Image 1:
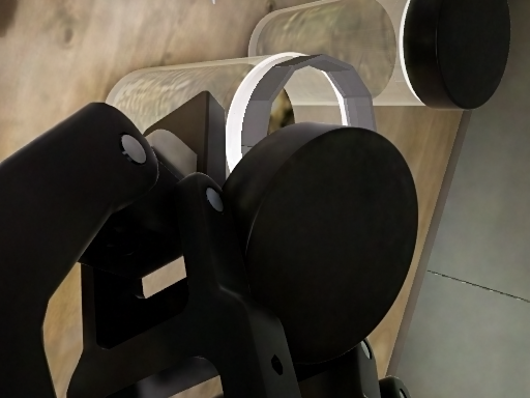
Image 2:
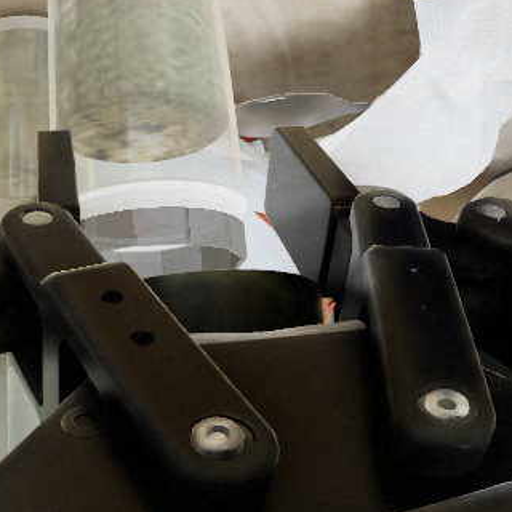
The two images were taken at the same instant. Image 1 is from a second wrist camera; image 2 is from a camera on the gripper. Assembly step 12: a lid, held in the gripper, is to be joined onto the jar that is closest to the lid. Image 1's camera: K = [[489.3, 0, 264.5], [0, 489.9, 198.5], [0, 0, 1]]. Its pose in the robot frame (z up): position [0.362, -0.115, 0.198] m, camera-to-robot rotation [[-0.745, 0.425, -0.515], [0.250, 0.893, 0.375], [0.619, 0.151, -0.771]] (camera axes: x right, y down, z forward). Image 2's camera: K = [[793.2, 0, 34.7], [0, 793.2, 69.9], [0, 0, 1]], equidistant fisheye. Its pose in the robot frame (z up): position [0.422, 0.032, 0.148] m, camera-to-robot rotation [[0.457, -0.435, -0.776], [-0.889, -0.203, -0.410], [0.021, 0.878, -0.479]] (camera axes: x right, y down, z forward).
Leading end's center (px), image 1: (302, 233)
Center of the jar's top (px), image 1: (325, 140)
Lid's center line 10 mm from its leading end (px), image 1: (332, 245)
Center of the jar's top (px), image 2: (151, 269)
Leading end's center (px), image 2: (190, 308)
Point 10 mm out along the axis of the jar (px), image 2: (154, 311)
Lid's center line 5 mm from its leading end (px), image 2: (192, 333)
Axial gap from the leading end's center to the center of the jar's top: 15.4 mm
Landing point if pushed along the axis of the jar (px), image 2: (184, 232)
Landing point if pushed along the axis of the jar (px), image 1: (260, 221)
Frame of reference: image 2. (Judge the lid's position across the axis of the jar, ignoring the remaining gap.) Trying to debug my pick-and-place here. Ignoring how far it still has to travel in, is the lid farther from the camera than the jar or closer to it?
Closer
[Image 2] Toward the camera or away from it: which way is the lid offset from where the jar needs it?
Toward
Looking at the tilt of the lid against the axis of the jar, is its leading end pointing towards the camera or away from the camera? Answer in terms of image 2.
Away
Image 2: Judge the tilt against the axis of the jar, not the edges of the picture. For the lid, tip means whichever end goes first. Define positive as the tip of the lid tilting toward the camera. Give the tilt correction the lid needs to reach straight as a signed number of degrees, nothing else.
3
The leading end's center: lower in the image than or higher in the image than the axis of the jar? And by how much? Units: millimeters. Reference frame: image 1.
Lower, 23.8 mm
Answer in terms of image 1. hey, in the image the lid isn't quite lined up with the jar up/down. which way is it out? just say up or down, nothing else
down
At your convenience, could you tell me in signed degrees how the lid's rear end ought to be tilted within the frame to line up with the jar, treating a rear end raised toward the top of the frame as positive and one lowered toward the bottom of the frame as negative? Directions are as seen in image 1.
+3°
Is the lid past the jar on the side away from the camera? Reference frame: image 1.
No
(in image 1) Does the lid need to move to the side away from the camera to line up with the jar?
Yes
